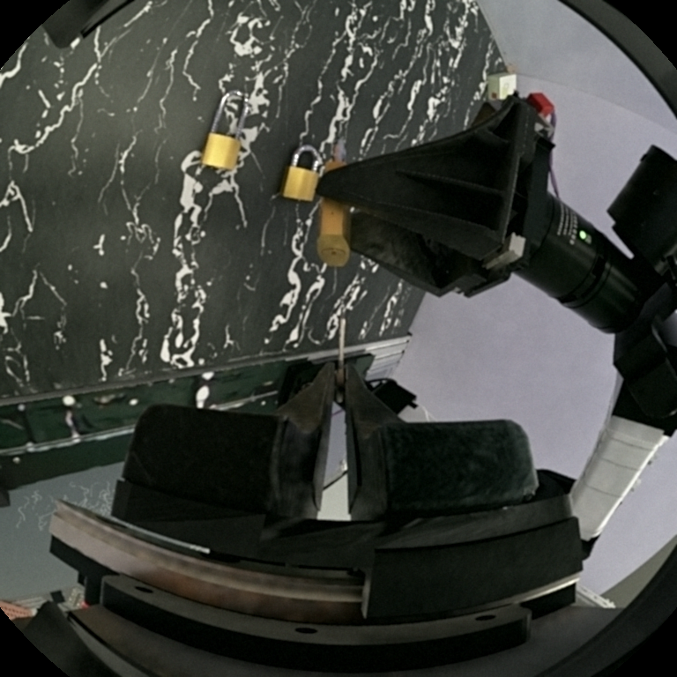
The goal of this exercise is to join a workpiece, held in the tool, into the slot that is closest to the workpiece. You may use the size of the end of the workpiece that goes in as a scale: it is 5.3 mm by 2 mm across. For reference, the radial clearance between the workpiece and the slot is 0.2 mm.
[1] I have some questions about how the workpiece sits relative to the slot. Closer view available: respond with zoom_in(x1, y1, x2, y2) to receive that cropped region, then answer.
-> zoom_in(240, 220, 440, 420)
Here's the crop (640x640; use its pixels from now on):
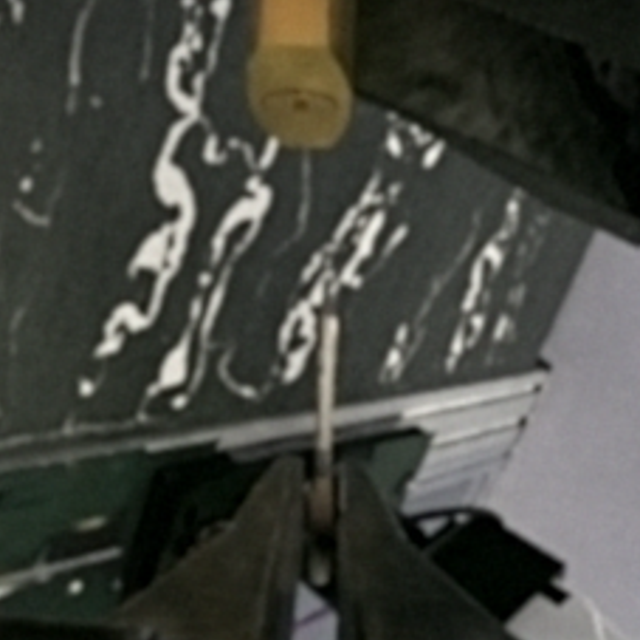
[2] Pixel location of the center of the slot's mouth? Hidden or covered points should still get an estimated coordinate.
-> x=299, y=105
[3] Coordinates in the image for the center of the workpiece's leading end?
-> x=328, y=305
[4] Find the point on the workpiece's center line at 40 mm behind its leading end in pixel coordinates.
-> x=317, y=569
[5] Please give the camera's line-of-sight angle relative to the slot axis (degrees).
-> 71°
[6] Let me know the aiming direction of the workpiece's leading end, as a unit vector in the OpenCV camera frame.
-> [0.04, -1.00, -0.08]
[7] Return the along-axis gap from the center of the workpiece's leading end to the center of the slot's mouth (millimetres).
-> 31.4 mm
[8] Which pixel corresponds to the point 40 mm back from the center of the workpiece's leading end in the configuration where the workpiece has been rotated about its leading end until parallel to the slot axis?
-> x=315, y=576
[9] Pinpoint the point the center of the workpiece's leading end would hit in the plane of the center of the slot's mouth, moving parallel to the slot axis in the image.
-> x=338, y=102
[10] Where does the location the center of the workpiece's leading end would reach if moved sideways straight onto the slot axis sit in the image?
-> x=288, y=305
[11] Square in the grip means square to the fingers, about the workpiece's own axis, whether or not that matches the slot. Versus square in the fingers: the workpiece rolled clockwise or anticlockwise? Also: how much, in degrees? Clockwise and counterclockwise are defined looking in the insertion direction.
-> Can't tell exactly from this view: probably between 18° clockwise and 19° anticlockwise. A closer look or another angle would help.
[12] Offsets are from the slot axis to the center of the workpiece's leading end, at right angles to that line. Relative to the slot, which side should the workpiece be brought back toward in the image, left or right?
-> Left
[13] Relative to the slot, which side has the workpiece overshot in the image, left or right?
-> Right
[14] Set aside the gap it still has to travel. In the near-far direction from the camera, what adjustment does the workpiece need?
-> Move it farther from the camera.
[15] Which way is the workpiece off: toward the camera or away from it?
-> Toward the camera, 2.2 mm.
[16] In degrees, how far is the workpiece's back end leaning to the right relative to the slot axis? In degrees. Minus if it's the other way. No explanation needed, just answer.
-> 0
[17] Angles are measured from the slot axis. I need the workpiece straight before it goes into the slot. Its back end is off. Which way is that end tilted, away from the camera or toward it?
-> Away from the camera.
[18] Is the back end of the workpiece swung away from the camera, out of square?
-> Yes
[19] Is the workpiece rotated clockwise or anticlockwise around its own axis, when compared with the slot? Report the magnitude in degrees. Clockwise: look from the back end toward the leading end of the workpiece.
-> Hard to tell from this view: probably between 26° clockwise and 11° anticlockwise. A closer look or another angle would help.
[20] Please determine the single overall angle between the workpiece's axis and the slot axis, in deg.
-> 7°
